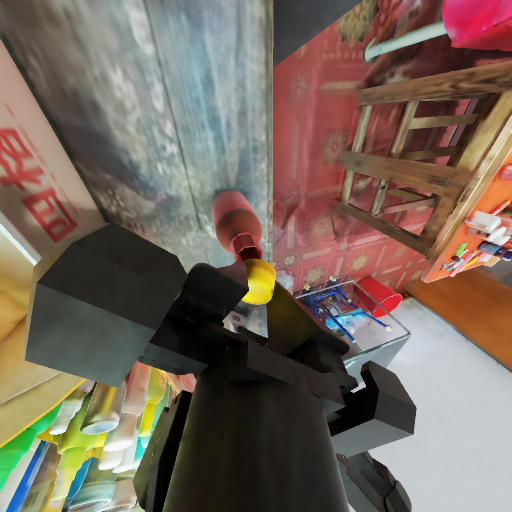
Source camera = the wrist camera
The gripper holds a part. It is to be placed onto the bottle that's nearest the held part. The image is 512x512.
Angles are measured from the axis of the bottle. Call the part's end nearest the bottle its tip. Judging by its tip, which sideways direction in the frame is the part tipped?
Right

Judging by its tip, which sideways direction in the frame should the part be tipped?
Left

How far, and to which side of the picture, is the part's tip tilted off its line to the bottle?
28° to the right

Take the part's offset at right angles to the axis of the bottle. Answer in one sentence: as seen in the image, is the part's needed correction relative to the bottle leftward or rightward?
Its needed correction is leftward.

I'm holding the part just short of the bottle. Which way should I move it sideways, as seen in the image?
Left.

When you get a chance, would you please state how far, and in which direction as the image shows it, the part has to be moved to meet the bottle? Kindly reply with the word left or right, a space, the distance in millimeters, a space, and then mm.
left 3 mm

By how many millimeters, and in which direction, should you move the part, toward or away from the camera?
3 mm toward the camera

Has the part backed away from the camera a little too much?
Yes

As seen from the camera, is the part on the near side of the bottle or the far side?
far
